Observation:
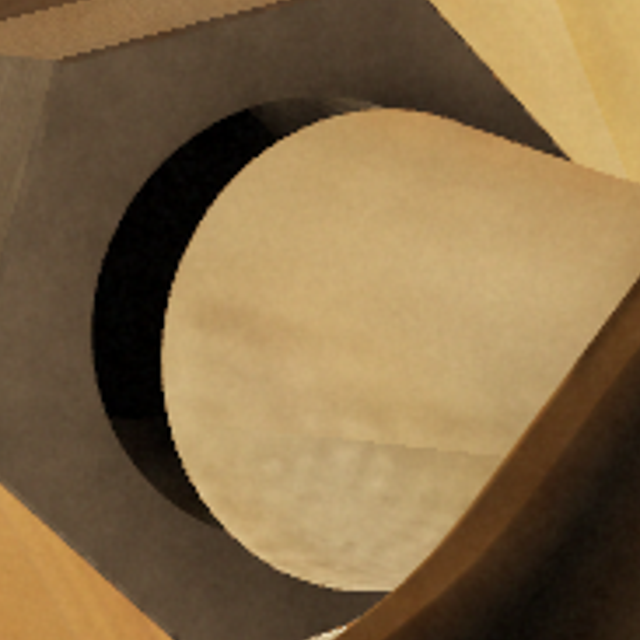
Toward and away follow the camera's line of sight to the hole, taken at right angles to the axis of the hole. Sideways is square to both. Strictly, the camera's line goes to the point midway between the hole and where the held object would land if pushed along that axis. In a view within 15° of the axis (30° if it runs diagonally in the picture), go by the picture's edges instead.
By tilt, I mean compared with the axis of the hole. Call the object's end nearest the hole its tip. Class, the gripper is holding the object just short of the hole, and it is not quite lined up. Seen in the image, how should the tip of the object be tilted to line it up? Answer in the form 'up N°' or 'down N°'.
up 6°
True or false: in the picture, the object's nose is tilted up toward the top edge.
False
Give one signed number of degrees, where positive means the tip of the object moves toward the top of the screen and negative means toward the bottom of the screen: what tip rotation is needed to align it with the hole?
6
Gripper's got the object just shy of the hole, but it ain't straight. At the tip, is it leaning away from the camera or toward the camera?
Toward
